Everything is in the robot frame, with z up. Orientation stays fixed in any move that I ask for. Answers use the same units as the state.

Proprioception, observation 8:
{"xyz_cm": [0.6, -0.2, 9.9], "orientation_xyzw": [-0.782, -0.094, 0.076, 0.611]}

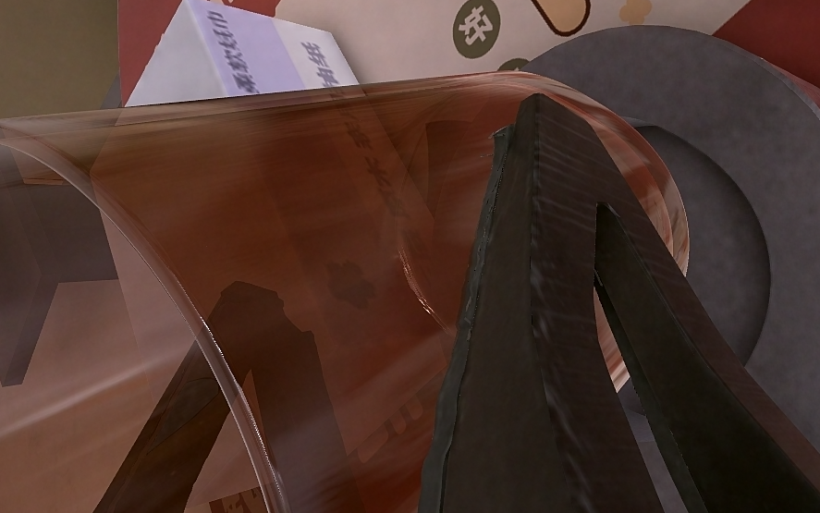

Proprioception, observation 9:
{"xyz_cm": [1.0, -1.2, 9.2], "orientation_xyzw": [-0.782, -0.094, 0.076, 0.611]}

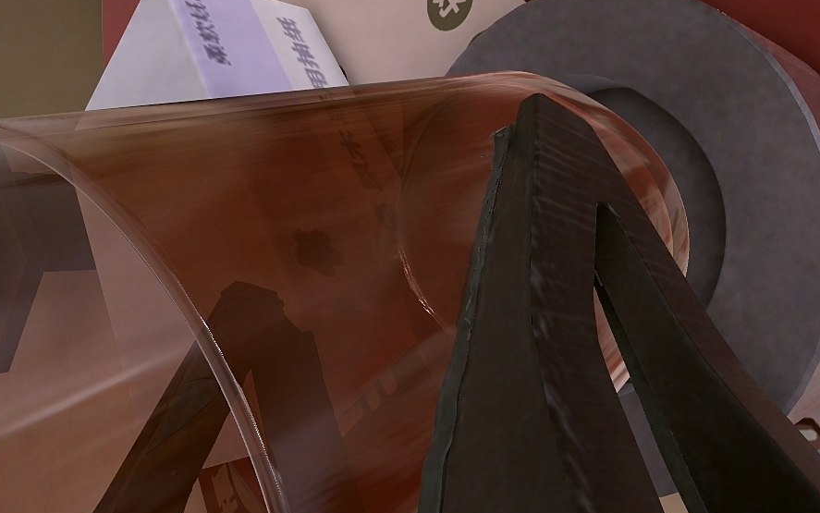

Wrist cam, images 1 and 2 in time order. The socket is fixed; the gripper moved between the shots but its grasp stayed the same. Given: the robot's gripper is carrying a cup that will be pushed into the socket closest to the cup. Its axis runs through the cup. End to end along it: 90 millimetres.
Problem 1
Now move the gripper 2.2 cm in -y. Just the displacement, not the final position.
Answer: [0.0, -2.2, 0.0]

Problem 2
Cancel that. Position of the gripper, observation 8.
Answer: [0.6, -0.2, 9.9]

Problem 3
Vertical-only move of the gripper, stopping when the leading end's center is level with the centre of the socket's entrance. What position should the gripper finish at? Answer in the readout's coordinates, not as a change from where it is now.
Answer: [1.0, -1.2, 7.9]
